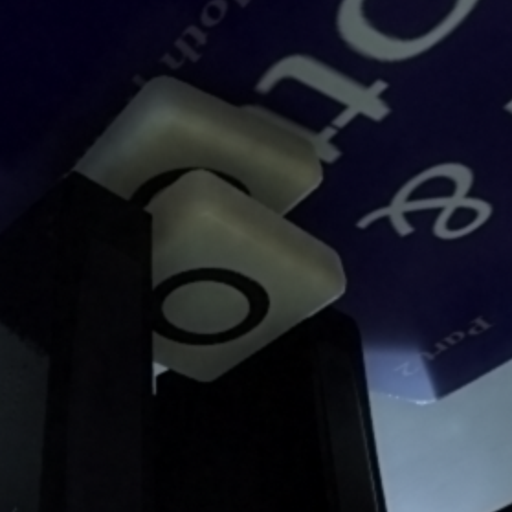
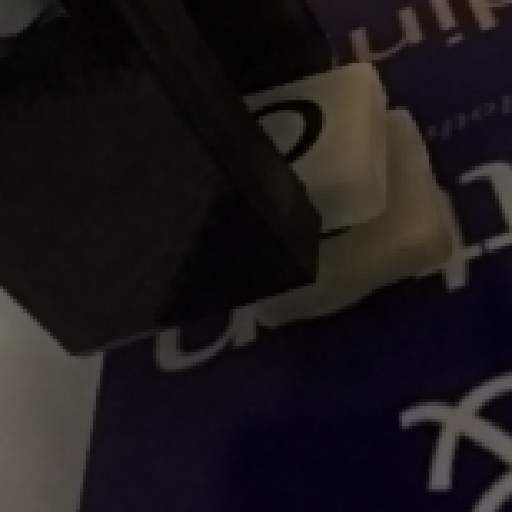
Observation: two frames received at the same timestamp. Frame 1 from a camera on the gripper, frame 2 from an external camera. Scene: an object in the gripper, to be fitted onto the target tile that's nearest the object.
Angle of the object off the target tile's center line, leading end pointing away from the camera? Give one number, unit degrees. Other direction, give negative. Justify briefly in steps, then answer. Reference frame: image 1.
Leading end at [200, 270]
10 mm back along its center line: [214, 360]
If it were straight, that would be at [217, 366]
The difference has a component of 5.5 px towards the camera
At about 5.53 px/mm, that's 5.5 / 5.53 = 1.0 mm
Its back end leans asin(1.0 / 10) = 6° that way, so its leading end points away from the camera
=> +6

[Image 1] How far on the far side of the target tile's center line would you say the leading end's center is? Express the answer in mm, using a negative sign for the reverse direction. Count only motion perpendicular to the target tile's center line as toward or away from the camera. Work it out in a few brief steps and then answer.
Image 1: leading end at [200, 270], target tile at [188, 208]
Image 2: leading end at [286, 175], target tile at [327, 194]
Let g be the gap along the axis, d the offset away from image 1's camera, and s the offset to the right in image 1
s ≈ 0.1 mm
In image 1 it looks 5.7 mm out along the axis: 0.79 g + 0.62 d = 5.7
In image 2 it looks 3.3 mm out along the axis: 0.79 g - 0.28 d - 0.54 s = 3.3
Solving: g = 5.2 mm, d = 2.6 mm
=> +2.6

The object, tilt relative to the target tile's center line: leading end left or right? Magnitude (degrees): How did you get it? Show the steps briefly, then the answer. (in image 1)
Leading end at [200, 270]
10 mm back along its center line: [214, 360]
If it were straight, that would be at [217, 366]
The difference has a component of 2.0 px left
At about 11.83 px/mm, that's 2.0 / 11.83 = 0.2 mm
Its back end leans asin(0.2 / 10) = 1° that way, so its leading end points right
=> 1° right

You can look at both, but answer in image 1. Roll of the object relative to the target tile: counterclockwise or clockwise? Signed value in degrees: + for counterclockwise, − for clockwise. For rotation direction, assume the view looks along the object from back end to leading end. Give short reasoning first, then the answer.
Across its leading end, its midline runs from [132, 322] to [276, 211]
Matched to the target tile, that would run from [142, 326] to [266, 206]
So it's rolled about 7° clockwise
=> -7

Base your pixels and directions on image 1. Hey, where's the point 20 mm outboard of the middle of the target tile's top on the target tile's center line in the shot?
[222, 404]

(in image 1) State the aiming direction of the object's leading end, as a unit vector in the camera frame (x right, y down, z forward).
[-0.13, -0.75, 0.64]

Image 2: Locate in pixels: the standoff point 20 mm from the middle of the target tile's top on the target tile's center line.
[228, 28]

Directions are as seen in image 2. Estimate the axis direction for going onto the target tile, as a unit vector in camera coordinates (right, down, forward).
[0.42, 0.74, 0.52]

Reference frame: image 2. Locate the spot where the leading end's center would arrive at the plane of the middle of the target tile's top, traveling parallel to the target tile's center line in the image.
[311, 214]

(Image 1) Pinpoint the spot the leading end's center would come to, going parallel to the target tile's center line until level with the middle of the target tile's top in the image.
[192, 225]

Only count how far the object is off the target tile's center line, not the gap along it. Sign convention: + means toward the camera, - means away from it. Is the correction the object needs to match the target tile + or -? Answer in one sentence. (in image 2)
The correction is -.

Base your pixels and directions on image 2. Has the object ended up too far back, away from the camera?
No
